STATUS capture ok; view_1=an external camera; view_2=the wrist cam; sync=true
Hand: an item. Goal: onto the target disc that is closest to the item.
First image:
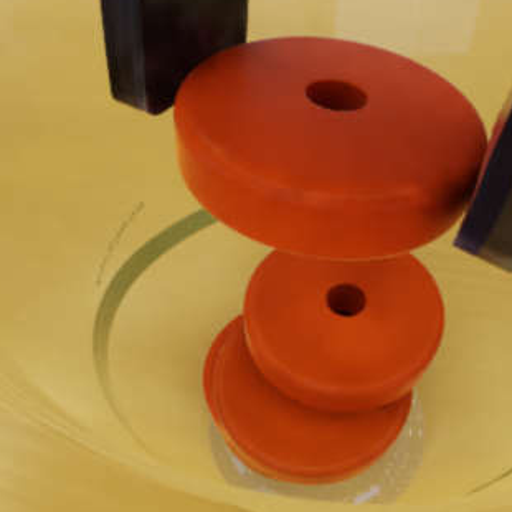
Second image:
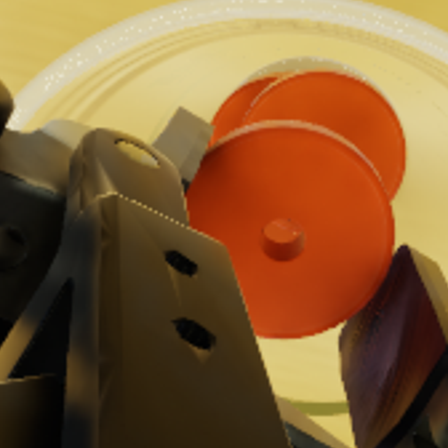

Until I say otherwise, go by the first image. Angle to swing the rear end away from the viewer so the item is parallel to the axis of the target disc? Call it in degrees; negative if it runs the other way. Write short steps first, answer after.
Leading end at [326, 156]
10 mm back along its center line: [337, 88]
If it were straight, that would be at [331, 89]
The difference has a component of 1.7 px away from the viewer
At about 4.24 px/mm, that's 1.7 / 4.24 = 0.4 mm
Its rear end leans asin(0.4 / 10) = 2° that way, so its leading end points toward the viewer
Answer: -2

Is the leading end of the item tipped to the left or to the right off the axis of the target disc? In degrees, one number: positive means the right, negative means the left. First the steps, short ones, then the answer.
Leading end at [326, 156]
10 mm back along its center line: [337, 88]
If it were straight, that would be at [331, 89]
The difference has a component of 6.3 px to the right
At about 8.59 px/mm, that's 6.3 / 8.59 = 0.7 mm
Its rear end leans asin(0.7 / 10) = 4° that way, so its leading end points to the left
Answer: -4

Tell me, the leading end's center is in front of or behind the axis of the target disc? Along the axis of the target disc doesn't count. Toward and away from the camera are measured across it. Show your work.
The first image: leading end at [326, 156], target disc at [346, 299]
The second image: leading end at [282, 223], target disc at [320, 159]
Let g be the gap along the axis, d the offset away from the first image's camera, and s the offset to the right in the first image
s ≈ -5.3 mm
In the first image it looks 17.7 mm out along the axis: 0.59 g + 0.8 d + 0.04 s = 17.7
In the second image it looks 11.8 mm out along the axis: 0.27 g - 0.96 d + 0.11 s = 11.8
Solving: g = 34.6 mm, d = -3.2 mm
Answer: In front

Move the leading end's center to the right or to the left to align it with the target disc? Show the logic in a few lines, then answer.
Leading end at [326, 156], target disc at [346, 299]
Gap along the axis ≈ 34.7 mm
Pushed straight on, it lands at [315, 310]
Its miss has a component of 29.3 px to the left
Scale that way ≈ 5.51 px/mm
Offset = 29.3 / 5.51 = 5.3 mm
Answer: Right
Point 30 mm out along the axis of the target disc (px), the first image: [364, 172]
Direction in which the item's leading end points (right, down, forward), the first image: [-0.10, 0.67, 0.73]
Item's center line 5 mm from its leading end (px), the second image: [282, 232]
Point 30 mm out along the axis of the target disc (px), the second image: [316, 203]
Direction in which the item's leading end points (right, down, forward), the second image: [0.00, -0.28, 0.96]
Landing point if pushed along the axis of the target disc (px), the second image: [293, 169]

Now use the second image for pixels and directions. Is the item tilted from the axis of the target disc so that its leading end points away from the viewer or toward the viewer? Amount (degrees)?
Away, 2°

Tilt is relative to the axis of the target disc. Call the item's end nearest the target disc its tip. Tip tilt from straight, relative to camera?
2° away from the camera.

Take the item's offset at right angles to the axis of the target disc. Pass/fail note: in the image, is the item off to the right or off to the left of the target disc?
Off to the left

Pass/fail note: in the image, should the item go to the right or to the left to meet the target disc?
To the right
